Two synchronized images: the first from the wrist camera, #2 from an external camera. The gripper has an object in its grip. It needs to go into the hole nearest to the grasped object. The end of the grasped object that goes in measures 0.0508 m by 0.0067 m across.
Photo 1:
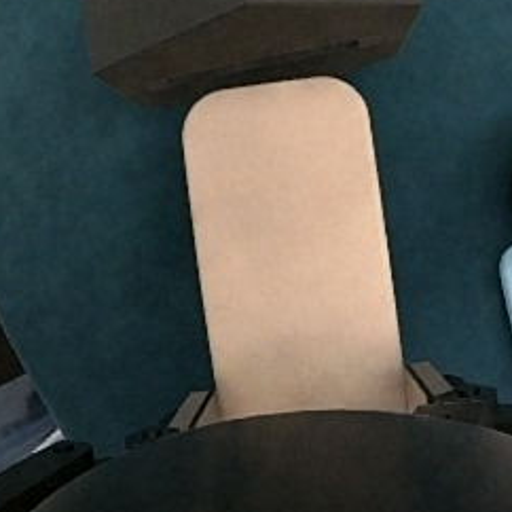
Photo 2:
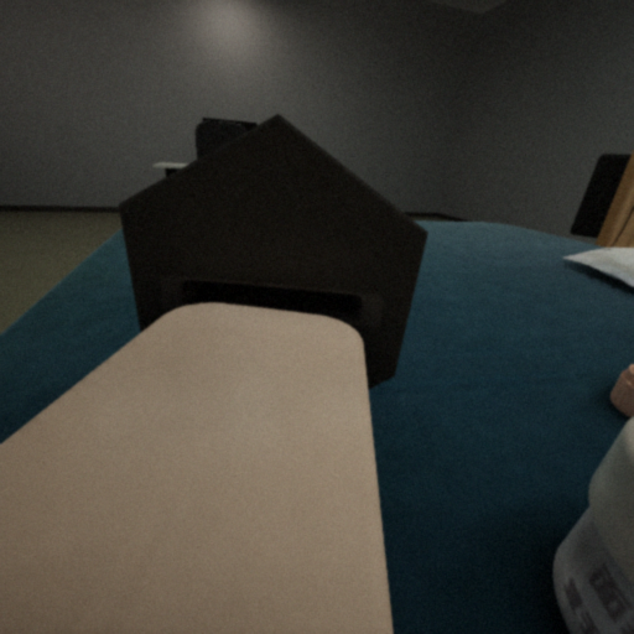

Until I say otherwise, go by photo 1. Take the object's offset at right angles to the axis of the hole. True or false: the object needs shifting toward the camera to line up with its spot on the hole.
True
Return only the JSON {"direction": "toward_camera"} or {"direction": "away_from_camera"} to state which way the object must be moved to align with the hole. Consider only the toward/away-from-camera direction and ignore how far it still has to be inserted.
{"direction": "toward_camera"}
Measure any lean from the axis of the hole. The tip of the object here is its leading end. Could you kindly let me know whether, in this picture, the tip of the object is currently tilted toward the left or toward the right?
The tip is tilted toward the right.
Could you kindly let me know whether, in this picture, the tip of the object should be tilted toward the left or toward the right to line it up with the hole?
The tip should be tilted toward the left.
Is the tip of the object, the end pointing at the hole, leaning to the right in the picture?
Yes
